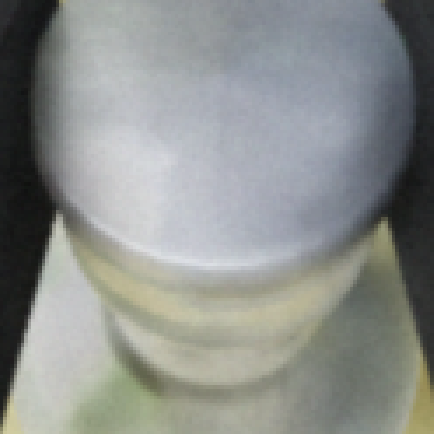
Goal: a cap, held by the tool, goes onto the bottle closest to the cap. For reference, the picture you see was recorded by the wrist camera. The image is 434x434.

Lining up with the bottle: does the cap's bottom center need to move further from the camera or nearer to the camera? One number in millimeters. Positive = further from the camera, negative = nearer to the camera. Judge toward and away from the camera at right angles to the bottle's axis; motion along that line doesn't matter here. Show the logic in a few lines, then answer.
Bottom at (221, 191), bottle at (222, 208)
Gap along the axis ≈ 4.5 mm
Pushed straight on, it lands at (220, 205)
Its miss has a component of 3.1 px further from the camera
Scale that way ≈ 10.11 px/mm
Offset = 3.1 / 10.11 = 0.3 mm
Final answer: -0.3

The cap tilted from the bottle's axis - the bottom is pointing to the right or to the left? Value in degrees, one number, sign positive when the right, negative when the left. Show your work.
Bottom at (221, 191)
20 mm back along its center line: (223, 89)
If it were straight, that would be at (226, 107)
The difference has a component of 4.1 px to the left
At about 13.5 px/mm, that's 4.1 / 13.5 = 0.3 mm
Its top leans asin(0.3 / 20) = 1° that way, so its bottom points to the right
Final answer: 1

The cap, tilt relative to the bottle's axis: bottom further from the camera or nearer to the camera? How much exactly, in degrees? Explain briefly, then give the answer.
Bottom at (221, 191)
20 mm back along its center line: (223, 89)
If it were straight, that would be at (226, 107)
The difference has a component of 18.0 px further from the camera
At about 12.5 px/mm, that's 18.0 / 12.5 = 1.4 mm
Its top leans asin(1.4 / 20) = 4° that way, so its bottom points nearer to the camera
Final answer: 4° nearer

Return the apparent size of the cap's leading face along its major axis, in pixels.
310

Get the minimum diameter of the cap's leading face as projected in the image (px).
297

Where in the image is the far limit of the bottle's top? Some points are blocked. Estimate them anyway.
(230, 81)

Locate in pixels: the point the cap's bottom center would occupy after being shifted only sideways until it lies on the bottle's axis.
(223, 194)
